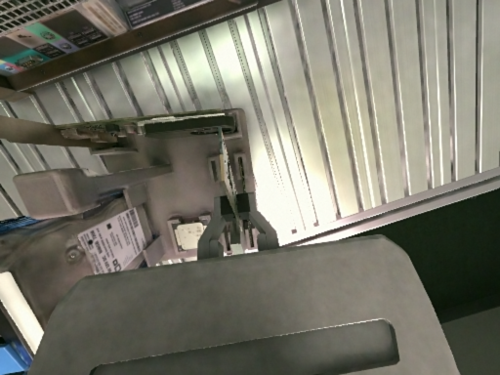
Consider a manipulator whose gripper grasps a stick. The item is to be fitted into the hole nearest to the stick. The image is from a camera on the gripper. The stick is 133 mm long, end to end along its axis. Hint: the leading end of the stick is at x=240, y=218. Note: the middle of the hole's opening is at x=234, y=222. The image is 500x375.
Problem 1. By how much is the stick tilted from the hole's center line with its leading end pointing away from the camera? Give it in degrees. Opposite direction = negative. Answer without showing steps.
18
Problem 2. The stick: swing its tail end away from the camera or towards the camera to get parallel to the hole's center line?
away
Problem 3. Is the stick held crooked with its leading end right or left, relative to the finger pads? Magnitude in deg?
0°
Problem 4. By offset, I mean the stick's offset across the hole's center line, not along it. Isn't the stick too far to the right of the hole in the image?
Yes
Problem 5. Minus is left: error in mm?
8.8 mm
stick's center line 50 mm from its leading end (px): x=237, y=206
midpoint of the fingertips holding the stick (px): x=234, y=195
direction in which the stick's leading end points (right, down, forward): [0.01, 0.41, 0.91]
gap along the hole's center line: 5.2 mm
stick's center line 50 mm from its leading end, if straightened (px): x=234, y=192
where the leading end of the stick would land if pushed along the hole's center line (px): x=241, y=220
